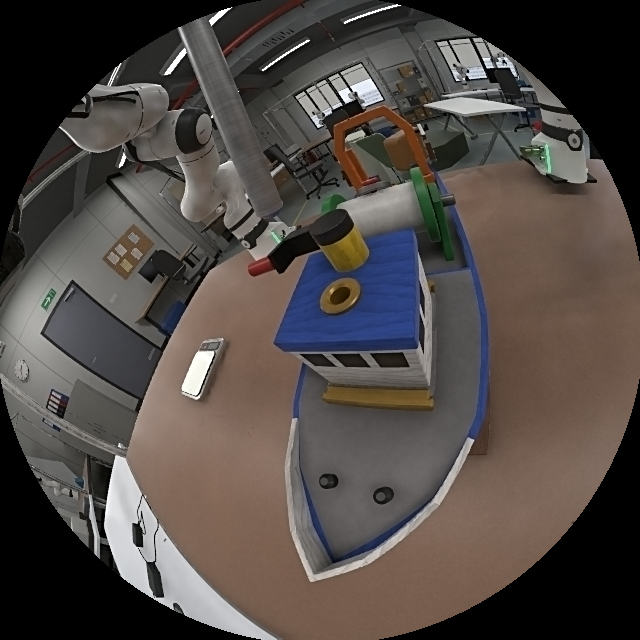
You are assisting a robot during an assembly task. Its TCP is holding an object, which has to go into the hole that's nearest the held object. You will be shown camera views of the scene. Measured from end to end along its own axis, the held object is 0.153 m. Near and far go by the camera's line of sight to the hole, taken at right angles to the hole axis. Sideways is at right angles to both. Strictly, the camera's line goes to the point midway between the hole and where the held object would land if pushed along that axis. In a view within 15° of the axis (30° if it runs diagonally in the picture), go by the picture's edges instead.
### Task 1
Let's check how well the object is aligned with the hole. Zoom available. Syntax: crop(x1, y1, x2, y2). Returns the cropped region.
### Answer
crop(90, 130, 360, 400)
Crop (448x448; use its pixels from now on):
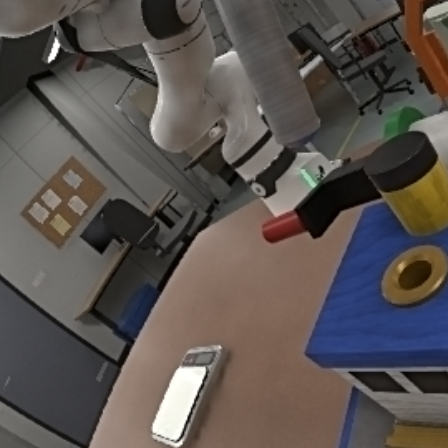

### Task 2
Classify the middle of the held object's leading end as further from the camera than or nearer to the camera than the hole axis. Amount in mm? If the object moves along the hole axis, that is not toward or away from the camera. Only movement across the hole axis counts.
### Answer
further, 0.6 mm

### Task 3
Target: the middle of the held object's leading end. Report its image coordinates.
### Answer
(302, 141)

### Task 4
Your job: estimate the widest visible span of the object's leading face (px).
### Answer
43 px

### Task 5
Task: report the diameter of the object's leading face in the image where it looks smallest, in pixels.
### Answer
12 px

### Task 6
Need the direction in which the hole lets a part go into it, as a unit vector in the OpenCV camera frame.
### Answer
[0.51, 0.55, 0.66]

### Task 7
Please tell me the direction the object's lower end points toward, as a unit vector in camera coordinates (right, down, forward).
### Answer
[0.26, 0.64, 0.72]

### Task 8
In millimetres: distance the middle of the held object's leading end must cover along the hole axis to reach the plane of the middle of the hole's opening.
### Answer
37.5 mm

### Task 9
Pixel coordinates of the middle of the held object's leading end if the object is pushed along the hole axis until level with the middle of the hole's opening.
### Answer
(406, 274)

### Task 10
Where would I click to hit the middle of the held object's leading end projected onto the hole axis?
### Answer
(309, 137)
